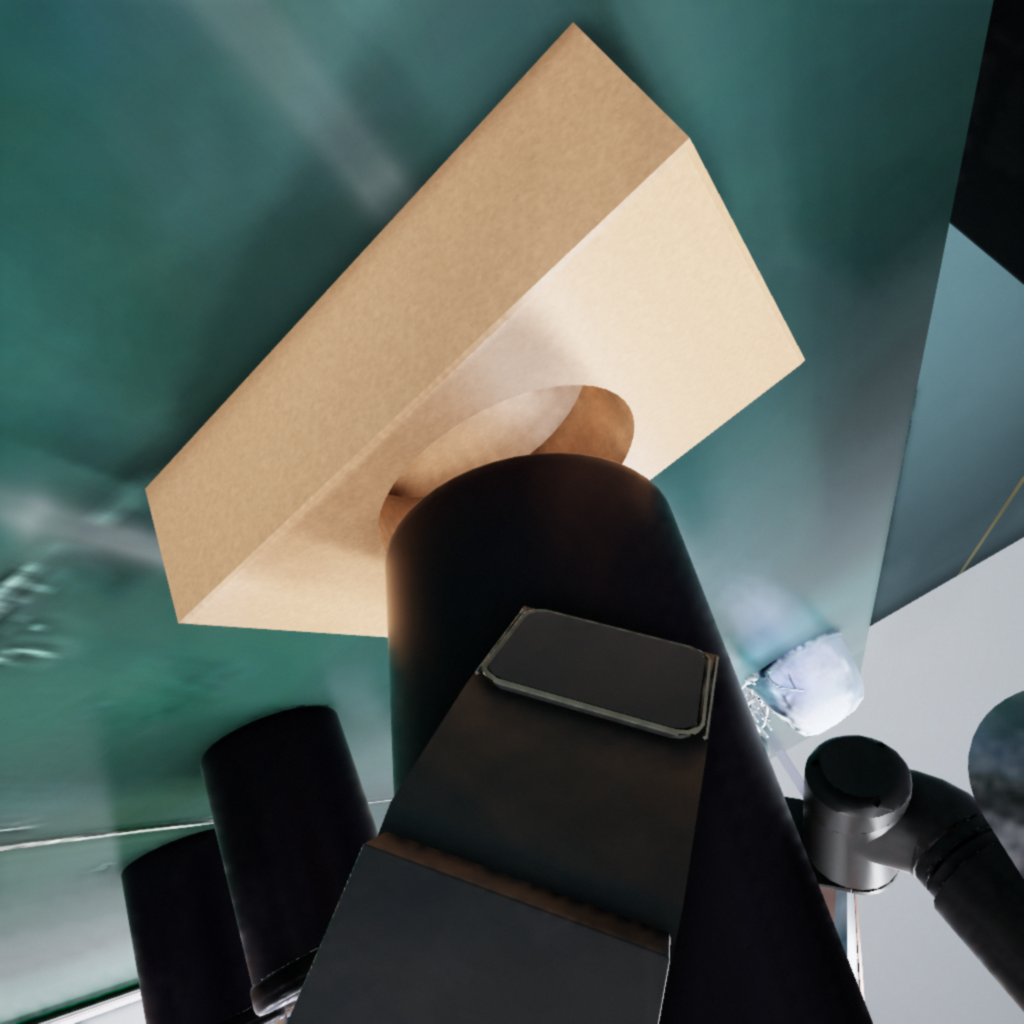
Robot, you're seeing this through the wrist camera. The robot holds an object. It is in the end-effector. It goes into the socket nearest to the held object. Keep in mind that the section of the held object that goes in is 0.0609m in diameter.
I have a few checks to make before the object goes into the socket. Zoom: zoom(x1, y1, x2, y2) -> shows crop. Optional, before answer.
zoom(190, 230, 720, 760)
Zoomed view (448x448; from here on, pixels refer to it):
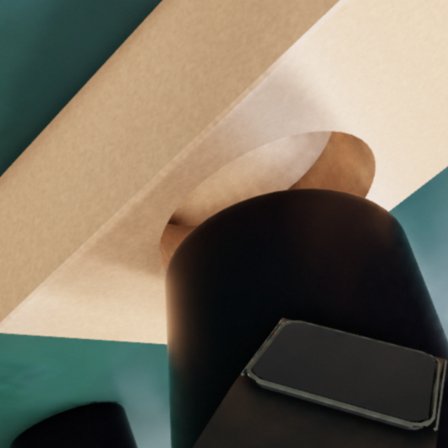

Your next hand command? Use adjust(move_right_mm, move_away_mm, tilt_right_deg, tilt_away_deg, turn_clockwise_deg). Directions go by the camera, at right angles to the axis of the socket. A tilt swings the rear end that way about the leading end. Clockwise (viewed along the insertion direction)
adjust(3.4, 1.5, 13, 14, 0)

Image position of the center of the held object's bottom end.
(288, 274)

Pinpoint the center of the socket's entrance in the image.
(272, 217)

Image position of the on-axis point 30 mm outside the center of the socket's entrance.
(324, 312)

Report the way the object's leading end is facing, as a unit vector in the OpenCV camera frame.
[-0.15, -0.75, 0.65]

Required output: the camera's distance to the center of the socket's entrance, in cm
15.9 cm

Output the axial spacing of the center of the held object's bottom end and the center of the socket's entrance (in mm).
17.3 mm

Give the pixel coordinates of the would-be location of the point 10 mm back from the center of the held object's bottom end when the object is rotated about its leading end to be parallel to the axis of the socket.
(306, 308)

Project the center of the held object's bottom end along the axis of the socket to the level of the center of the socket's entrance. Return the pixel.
(259, 221)

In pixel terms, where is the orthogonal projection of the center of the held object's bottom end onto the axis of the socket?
(301, 270)

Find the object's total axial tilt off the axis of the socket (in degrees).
19°
